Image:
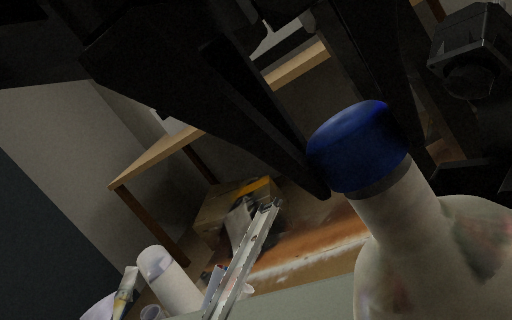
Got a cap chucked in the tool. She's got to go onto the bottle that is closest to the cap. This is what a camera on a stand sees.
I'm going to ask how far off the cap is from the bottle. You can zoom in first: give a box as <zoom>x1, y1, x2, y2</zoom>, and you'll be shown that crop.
<zoom>300, 100, 440, 240</zoom>
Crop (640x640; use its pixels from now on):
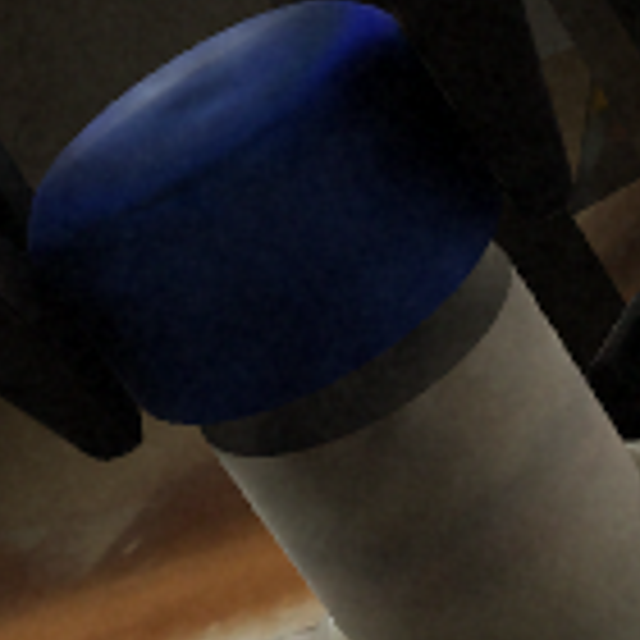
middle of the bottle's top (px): (347, 341)
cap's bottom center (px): (307, 286)
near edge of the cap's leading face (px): (361, 368)
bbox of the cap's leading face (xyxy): [132, 156, 502, 426]
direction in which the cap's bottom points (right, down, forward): [0.60, 0.76, 0.27]
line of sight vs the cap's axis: 65°
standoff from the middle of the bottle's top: 6 mm
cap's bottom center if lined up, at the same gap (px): (304, 276)
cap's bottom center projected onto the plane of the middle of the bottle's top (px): (351, 352)
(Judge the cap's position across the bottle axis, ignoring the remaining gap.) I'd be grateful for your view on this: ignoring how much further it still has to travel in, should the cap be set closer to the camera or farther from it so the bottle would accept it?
farther
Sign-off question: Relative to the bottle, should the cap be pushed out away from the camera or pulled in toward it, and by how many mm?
Out away from the camera, 2 mm
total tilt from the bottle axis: 1°
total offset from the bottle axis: 2 mm
